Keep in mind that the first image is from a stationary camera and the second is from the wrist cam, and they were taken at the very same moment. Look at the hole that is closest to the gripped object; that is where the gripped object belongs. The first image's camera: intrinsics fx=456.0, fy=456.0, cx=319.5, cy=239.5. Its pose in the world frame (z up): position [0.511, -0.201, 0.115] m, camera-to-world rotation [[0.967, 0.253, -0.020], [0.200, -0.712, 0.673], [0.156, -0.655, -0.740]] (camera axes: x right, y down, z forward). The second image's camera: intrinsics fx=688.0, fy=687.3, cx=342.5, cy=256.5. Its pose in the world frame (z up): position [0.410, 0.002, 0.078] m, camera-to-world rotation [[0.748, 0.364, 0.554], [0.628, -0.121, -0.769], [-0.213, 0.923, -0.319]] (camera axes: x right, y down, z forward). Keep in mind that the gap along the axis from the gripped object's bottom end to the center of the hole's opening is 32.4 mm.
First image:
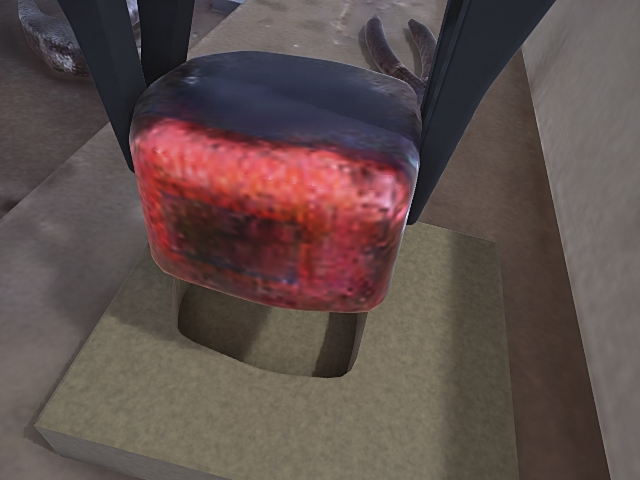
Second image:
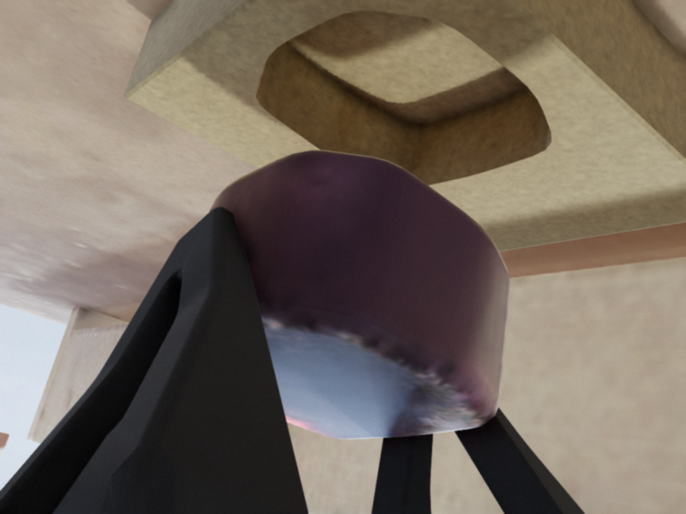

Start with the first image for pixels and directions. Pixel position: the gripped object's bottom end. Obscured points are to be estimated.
(284, 227)
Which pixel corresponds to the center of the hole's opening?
(278, 281)
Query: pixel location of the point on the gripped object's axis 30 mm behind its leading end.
(288, 122)
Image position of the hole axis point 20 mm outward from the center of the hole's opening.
(284, 242)
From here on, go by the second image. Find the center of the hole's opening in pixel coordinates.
(397, 118)
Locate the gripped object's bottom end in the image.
(353, 246)
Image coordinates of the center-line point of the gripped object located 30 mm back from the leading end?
(326, 368)
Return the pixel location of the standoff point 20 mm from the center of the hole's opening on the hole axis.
(380, 193)
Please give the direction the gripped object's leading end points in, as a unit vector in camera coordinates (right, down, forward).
[0.20, -0.85, 0.48]
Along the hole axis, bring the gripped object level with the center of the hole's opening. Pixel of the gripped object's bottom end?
(381, 124)
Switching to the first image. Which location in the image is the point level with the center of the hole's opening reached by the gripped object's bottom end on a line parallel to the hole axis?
(274, 295)
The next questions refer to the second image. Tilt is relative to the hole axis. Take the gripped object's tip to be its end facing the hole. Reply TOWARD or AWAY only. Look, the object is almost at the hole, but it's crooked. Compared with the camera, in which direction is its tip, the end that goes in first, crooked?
AWAY
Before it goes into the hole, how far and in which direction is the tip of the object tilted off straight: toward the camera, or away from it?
10° away from the camera
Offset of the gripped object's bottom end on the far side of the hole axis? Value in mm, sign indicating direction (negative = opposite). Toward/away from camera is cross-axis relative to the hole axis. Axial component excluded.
+4.4
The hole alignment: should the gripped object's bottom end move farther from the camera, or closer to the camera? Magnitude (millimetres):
Closer, 4.4 mm
